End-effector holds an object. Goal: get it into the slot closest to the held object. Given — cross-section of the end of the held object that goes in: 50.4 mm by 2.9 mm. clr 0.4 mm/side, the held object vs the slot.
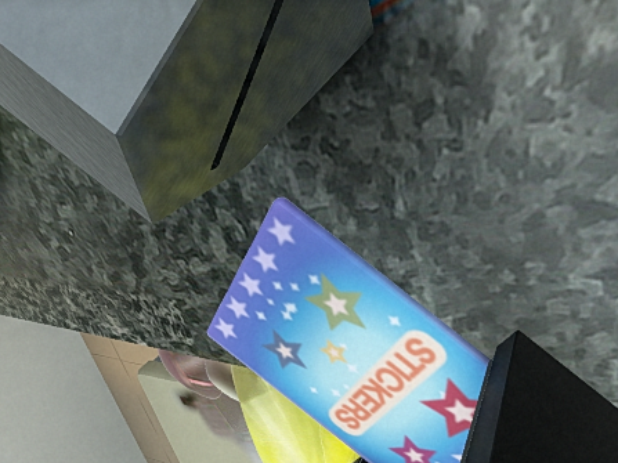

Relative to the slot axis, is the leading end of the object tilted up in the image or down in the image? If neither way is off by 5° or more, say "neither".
neither
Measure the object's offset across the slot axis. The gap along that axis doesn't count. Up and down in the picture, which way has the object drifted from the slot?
Down
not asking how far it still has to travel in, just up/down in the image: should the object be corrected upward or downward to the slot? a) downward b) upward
b
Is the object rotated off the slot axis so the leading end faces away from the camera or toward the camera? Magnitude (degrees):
0°
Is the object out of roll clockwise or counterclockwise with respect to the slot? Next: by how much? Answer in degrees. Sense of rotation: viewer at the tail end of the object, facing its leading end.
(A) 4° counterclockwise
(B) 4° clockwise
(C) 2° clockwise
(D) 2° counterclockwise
C
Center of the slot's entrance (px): (246, 84)
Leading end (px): (236, 271)
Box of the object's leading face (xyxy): [203, 196, 278, 330]
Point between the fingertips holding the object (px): (463, 445)
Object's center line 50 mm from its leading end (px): (402, 401)
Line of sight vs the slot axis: 69°
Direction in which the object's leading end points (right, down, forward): [-0.78, -0.62, -0.06]
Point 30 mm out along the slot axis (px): (350, 169)
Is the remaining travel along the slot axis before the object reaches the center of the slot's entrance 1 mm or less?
No
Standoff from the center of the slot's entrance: 23.8 mm
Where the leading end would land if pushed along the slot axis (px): (154, 206)
